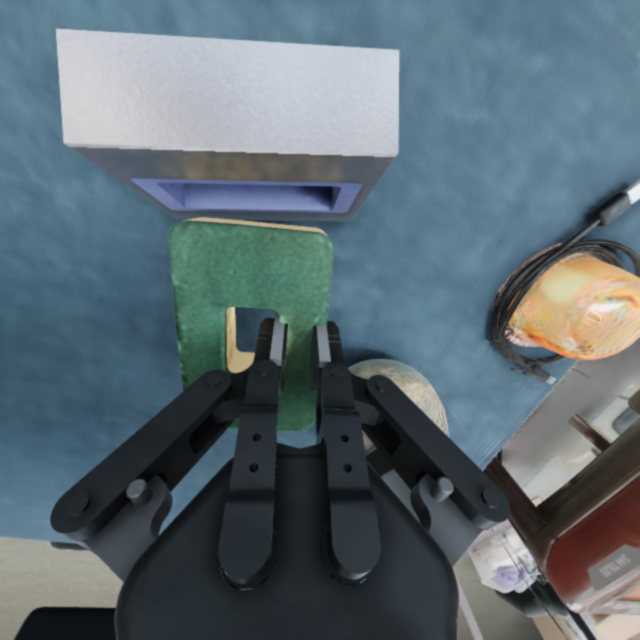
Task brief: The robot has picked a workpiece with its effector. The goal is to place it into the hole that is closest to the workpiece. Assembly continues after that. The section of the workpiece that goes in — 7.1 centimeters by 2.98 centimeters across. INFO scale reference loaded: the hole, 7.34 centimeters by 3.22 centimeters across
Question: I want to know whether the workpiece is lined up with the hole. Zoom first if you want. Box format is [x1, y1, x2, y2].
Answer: [30, 100, 410, 480]
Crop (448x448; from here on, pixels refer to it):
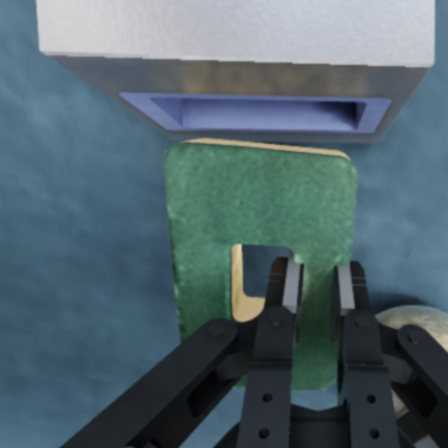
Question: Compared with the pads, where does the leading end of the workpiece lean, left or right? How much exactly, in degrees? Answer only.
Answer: 0 degrees
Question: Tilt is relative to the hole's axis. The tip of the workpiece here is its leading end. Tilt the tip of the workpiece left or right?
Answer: Left
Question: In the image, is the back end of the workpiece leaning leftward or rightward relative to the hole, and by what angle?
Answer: Leftward, 2°
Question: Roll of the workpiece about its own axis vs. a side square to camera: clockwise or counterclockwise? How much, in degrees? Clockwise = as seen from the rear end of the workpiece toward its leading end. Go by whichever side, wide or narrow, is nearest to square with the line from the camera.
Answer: counterclockwise, 7 degrees
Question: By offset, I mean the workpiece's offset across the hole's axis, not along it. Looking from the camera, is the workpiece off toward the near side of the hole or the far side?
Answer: Far side
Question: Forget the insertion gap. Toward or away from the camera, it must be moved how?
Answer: Toward the camera
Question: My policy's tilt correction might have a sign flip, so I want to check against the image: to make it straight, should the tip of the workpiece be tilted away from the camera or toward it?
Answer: The tip should be tilted away from the camera.
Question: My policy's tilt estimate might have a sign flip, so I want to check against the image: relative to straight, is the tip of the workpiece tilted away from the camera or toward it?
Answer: The tip is tilted toward the camera.
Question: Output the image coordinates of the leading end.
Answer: (268, 146)
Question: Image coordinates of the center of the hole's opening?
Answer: (266, 116)
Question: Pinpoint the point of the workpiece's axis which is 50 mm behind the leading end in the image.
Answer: (266, 262)
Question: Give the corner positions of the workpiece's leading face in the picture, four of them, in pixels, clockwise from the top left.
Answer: (168, 140), (195, 136), (346, 151), (353, 157)
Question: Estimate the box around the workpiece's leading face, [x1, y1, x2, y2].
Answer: [168, 136, 353, 157]
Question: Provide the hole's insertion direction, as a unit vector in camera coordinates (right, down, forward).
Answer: [-0.01, -1.00, -0.07]
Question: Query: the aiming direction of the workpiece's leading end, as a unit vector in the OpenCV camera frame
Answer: [0.10, -0.93, -0.37]
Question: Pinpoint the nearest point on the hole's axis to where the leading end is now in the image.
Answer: (267, 143)
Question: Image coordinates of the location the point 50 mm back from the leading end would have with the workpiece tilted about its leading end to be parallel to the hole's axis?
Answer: (271, 271)
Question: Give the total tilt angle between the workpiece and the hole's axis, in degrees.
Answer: 18 degrees
